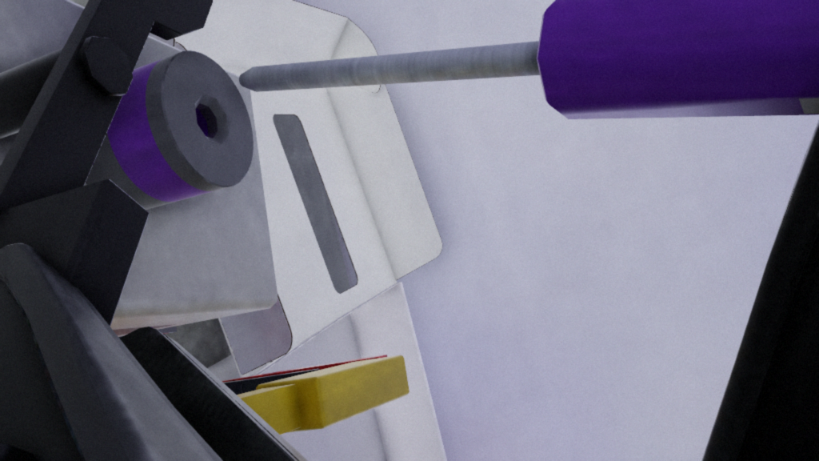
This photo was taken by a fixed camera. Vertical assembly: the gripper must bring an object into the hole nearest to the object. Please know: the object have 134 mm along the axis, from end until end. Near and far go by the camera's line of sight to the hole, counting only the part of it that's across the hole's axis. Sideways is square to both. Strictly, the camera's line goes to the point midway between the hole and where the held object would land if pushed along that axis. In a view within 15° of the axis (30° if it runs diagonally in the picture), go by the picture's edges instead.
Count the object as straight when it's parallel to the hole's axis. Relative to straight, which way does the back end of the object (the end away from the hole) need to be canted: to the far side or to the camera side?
Far side
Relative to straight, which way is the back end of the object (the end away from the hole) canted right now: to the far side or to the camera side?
Camera side
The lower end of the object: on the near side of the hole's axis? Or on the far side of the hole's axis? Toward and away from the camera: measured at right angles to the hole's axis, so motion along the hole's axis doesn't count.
far side
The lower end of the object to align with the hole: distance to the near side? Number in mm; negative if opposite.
8
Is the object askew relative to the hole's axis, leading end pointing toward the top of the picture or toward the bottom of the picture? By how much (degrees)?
up, 10°
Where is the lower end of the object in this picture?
(243,80)
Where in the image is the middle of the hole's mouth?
(212,119)
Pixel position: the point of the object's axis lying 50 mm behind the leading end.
(446,65)
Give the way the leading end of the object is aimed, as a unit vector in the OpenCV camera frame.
[-0.81, -0.08, 0.58]
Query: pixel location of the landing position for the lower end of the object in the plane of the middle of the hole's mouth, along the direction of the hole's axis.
(222,87)
